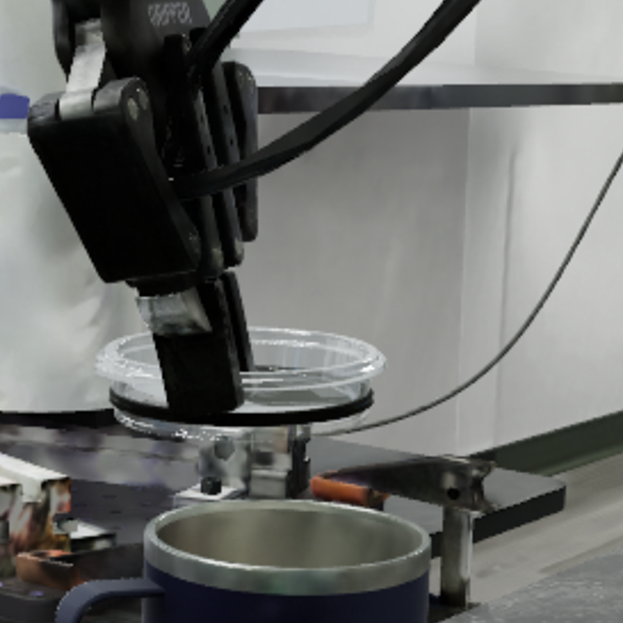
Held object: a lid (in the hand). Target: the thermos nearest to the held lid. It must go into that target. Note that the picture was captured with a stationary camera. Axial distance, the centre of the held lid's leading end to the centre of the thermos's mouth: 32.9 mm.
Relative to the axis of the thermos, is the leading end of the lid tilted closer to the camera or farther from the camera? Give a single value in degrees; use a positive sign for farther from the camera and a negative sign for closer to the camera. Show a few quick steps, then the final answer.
If it were straight, the lid would be seen about 79° from end-on
It's seen about 78° from end-on
Its back end leans 79 - 78 = 1° closer to the camera, so its leading end points farther from the camera
=> 1
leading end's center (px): [242, 418]
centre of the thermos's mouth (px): [289, 531]
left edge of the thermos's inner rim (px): [153, 526]
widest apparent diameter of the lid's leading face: 252 px
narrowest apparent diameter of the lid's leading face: 51 px
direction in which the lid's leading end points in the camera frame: [-0.03, 0.97, 0.25]
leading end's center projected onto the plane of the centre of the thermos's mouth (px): [238, 519]
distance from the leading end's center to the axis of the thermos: 20.8 mm
